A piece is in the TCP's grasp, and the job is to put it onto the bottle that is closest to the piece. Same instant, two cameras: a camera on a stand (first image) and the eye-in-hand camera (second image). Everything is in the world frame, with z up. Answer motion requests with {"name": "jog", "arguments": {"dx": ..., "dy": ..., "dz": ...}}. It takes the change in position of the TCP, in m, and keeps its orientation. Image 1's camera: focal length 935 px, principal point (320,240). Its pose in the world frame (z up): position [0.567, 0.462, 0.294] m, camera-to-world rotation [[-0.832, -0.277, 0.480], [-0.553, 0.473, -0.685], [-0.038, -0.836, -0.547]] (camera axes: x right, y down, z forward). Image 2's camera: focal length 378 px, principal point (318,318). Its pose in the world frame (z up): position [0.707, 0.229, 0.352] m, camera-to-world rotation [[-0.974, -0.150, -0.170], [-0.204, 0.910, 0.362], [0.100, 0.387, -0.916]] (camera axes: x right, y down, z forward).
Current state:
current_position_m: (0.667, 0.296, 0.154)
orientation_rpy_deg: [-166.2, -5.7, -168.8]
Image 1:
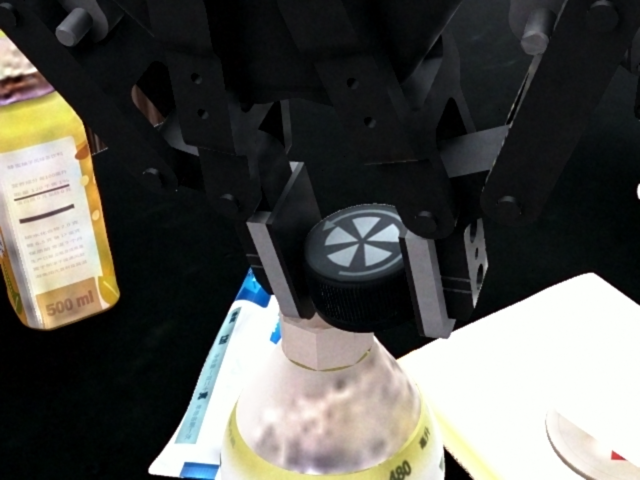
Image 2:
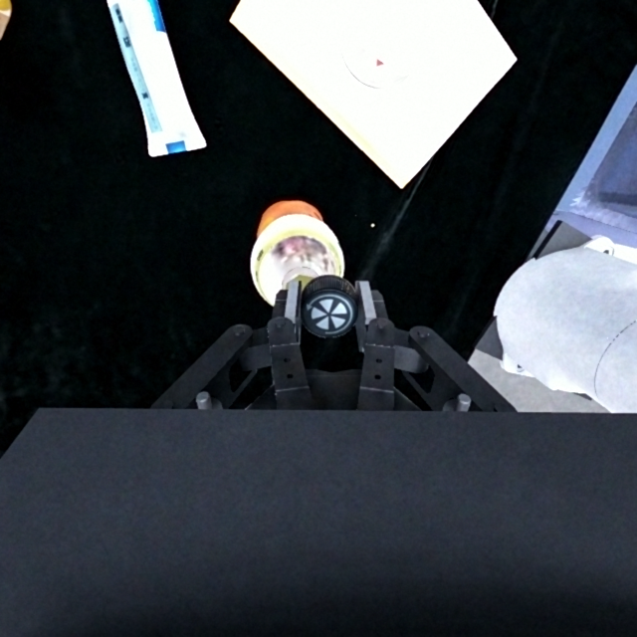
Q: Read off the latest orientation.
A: [-166.2, -5.7, -168.8]
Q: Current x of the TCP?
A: 0.667 m
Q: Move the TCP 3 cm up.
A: {"name": "jog", "arguments": {"dx": 0.000, "dy": 0.000, "dz": 0.030}}
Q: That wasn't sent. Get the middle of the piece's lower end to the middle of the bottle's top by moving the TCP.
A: {"name": "jog", "arguments": {"dx": 0.014, "dy": 0.002, "dz": -0.009}}
